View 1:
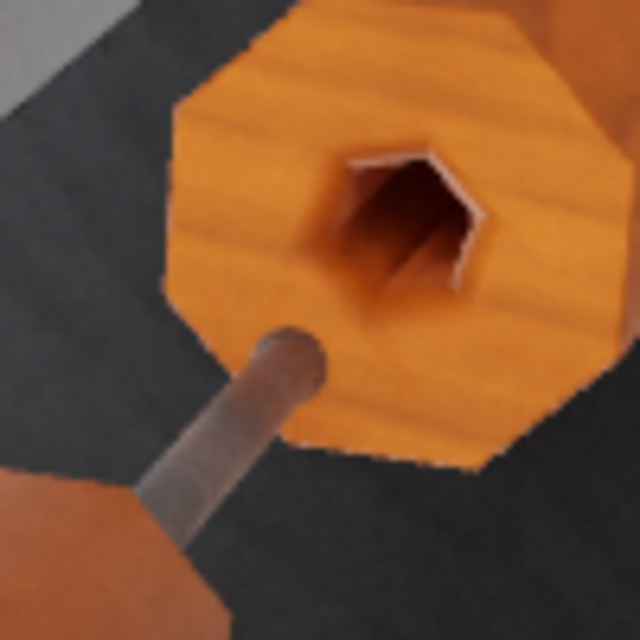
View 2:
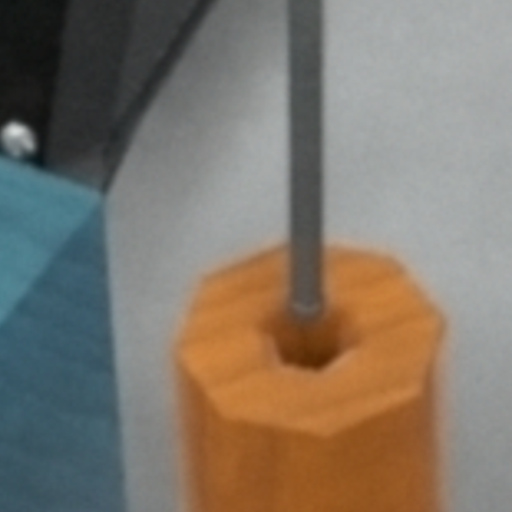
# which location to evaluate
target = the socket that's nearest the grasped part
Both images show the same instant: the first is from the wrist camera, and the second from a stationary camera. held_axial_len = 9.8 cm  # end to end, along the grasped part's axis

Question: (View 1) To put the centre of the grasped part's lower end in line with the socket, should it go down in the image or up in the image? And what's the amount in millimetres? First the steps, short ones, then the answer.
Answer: Leading end at (296, 357), socket at (394, 233)
Gap along the axis ≈ 6.9 mm
Pushed straight in, it lands at (335, 316)
Its miss has a component of 87.6 px down in the image
Scale that way ≈ 20.71 px/mm
Offset = 87.6 / 20.71 = 4.2 mm
=> up, 4.2 mm
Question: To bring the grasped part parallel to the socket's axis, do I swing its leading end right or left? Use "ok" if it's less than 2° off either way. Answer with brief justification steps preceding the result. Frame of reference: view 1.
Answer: Leading end at (296, 357)
30 mm back along its center line: (150, 527)
If it were straight, that would be at (100, 567)
The difference has a component of 49.7 px right
At about 24.32 px/mm, that's 49.7 / 24.32 = 2.0 mm
Its back end leans asin(2.0 / 30) = 4° that way, so its leading end points left
=> right
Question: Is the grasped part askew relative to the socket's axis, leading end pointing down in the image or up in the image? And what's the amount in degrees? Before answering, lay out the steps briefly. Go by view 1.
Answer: Leading end at (296, 357)
30 mm back along its center line: (150, 527)
If it were straight, that would be at (100, 567)
The difference has a component of 43.1 px up in the image
At about 24.0 px/mm, that's 43.1 / 24.0 = 1.8 mm
Its back end leans asin(1.8 / 30) = 3° that way, so its leading end points down in the image
=> down, 3°
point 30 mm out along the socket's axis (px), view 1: (217, 420)
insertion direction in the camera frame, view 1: [0.27, -0.25, 0.93]
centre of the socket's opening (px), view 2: (309, 332)
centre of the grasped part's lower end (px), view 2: (306, 319)
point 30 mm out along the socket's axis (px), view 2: (300, 76)
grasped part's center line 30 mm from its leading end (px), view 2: (306, 35)
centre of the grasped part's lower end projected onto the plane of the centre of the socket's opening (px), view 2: (308, 376)
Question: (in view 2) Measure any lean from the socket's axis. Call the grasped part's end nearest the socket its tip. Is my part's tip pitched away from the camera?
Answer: No.
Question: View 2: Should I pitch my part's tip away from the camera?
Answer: Yes.
